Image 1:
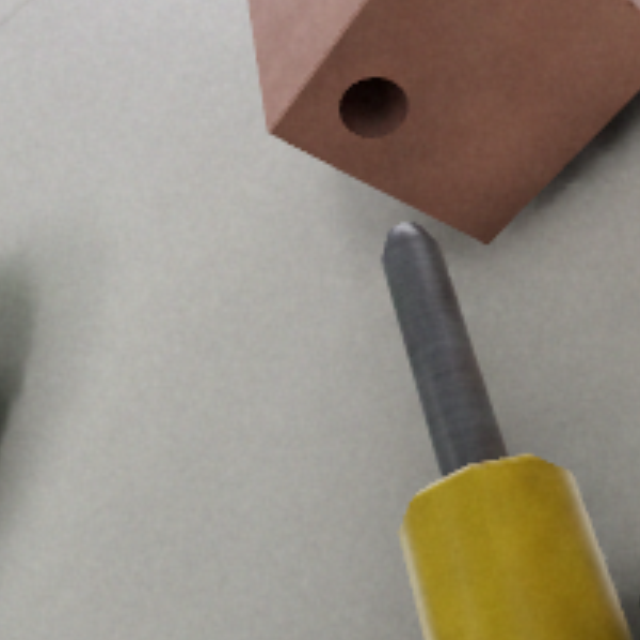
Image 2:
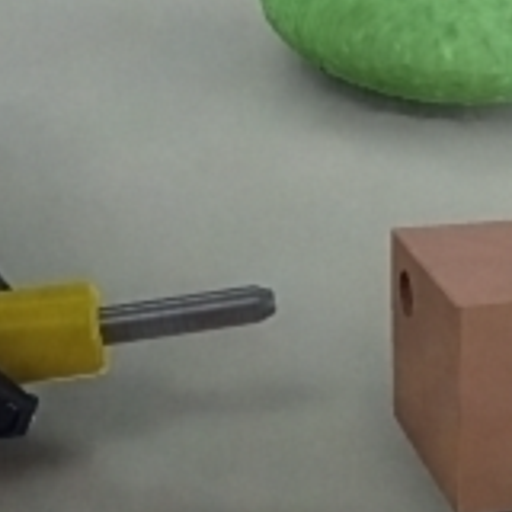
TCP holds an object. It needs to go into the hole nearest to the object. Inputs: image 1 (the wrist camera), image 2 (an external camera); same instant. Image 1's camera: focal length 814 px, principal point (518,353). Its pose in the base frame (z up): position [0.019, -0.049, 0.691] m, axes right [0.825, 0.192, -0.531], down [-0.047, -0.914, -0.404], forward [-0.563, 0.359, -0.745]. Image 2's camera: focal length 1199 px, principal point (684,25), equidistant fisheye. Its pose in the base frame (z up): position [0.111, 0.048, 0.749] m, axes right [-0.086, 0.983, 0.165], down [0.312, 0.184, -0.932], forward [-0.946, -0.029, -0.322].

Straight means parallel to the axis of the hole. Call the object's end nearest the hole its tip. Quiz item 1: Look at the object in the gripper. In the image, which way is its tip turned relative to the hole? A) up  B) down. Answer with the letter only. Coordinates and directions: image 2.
A

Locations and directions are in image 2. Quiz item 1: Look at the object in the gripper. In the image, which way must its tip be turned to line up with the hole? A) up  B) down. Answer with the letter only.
B

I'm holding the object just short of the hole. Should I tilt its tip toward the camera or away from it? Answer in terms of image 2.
Away from the camera.

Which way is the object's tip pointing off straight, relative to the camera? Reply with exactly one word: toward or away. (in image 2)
toward

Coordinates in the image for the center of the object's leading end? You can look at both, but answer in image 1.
(404,233)

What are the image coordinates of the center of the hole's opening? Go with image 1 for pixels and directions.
(374,108)

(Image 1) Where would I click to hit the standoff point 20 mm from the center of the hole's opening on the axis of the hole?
(407,222)

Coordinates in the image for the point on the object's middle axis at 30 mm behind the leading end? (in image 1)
(489,513)

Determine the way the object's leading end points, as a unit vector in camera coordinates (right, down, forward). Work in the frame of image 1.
[-0.30, -0.83, 0.47]

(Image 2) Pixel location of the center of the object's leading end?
(275,301)

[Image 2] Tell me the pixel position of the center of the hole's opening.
(405,294)

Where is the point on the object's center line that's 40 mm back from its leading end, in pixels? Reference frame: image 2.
(28,336)

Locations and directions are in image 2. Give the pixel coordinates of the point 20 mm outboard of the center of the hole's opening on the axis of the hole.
(283,303)

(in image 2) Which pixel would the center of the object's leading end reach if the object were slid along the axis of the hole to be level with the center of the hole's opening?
(405,291)

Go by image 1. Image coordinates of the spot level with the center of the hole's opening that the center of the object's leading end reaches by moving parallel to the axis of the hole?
(369,110)
